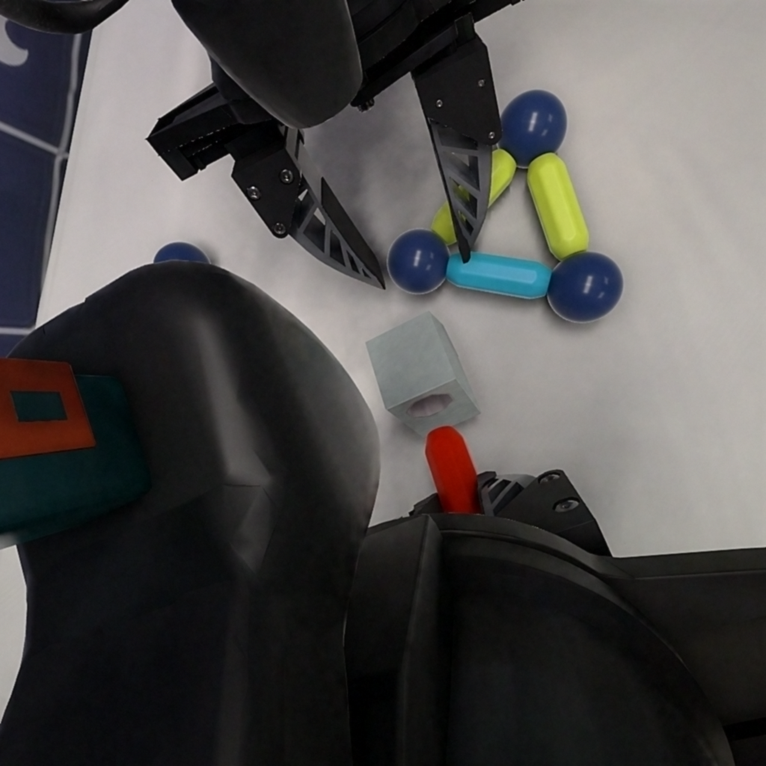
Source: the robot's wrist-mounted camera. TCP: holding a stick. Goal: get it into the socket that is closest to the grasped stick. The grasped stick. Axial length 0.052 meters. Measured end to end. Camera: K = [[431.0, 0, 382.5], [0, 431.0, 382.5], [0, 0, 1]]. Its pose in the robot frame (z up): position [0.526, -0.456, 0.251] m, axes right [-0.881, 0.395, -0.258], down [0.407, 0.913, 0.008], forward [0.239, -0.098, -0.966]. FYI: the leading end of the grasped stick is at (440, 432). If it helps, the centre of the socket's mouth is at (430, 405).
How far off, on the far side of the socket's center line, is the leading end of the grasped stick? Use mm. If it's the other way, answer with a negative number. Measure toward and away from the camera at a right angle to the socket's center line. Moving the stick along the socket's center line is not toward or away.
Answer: +1
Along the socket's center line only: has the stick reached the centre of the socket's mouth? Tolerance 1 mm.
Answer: No
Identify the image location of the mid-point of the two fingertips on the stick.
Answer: (466, 501)
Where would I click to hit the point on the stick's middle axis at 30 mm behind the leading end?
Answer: (462, 496)
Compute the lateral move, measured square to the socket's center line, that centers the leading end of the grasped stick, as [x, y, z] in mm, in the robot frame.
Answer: [0.1, -0.2, 0.5]
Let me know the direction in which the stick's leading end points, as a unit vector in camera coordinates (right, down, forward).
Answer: [-0.24, -0.83, 0.51]
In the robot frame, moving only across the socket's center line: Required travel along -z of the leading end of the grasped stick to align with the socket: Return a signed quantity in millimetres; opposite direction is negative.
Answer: -1
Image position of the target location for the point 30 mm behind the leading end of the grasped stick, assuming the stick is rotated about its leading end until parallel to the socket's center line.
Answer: (463, 497)
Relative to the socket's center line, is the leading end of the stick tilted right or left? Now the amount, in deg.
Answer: Right, 0.4°
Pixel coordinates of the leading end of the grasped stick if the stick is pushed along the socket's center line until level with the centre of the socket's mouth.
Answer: (430, 406)
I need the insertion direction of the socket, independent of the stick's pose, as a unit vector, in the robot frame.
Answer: [0.00, -0.92, -0.39]
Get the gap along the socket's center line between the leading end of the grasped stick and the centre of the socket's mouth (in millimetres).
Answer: 14 mm
